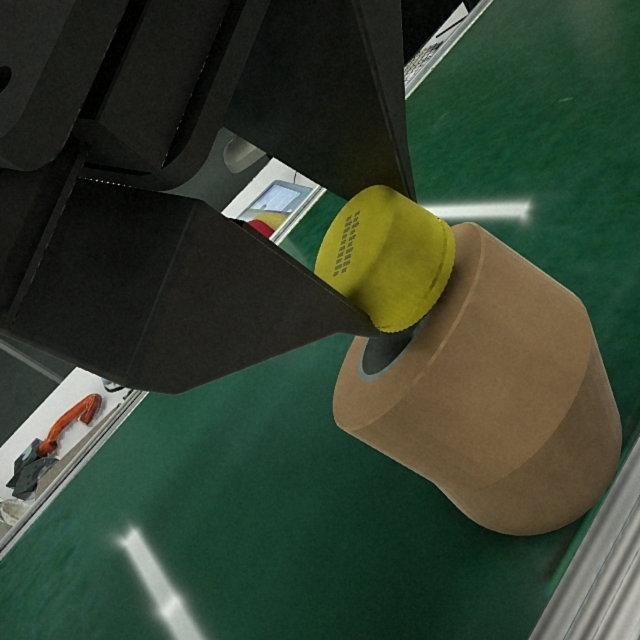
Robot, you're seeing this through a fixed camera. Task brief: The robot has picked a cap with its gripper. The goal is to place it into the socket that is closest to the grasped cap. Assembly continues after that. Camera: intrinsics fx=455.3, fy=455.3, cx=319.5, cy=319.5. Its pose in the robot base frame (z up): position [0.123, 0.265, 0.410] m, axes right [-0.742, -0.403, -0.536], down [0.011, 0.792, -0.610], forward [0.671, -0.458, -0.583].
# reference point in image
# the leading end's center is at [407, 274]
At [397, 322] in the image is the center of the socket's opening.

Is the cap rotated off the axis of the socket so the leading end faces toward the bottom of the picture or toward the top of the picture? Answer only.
Up

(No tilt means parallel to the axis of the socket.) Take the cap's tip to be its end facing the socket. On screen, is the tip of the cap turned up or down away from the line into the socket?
up

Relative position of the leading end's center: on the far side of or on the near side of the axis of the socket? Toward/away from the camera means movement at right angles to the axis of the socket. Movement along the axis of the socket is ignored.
Near side

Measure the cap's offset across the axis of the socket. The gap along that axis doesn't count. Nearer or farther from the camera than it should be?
nearer

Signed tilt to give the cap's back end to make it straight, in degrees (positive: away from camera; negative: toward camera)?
+18°

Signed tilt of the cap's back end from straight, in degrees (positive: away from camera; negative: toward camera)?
-18°

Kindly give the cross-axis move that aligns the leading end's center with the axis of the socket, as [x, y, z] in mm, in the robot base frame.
[11.7, 5.1, -6.8]

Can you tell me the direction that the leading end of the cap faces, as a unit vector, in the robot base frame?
[-0.30, -0.26, -0.92]

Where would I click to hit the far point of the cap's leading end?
[379, 261]

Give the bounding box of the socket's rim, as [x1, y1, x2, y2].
[362, 271, 437, 374]

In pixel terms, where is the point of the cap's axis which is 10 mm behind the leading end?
[377, 258]

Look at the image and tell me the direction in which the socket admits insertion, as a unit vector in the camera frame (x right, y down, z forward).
[0.84, 0.52, 0.17]

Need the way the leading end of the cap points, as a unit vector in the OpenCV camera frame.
[0.82, 0.35, 0.45]

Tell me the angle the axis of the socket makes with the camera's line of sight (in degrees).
72

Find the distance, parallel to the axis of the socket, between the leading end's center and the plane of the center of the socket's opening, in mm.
7.5 mm

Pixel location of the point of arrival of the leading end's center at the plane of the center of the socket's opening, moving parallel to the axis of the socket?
[430, 290]

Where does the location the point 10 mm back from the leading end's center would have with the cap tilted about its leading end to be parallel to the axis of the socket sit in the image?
[375, 253]
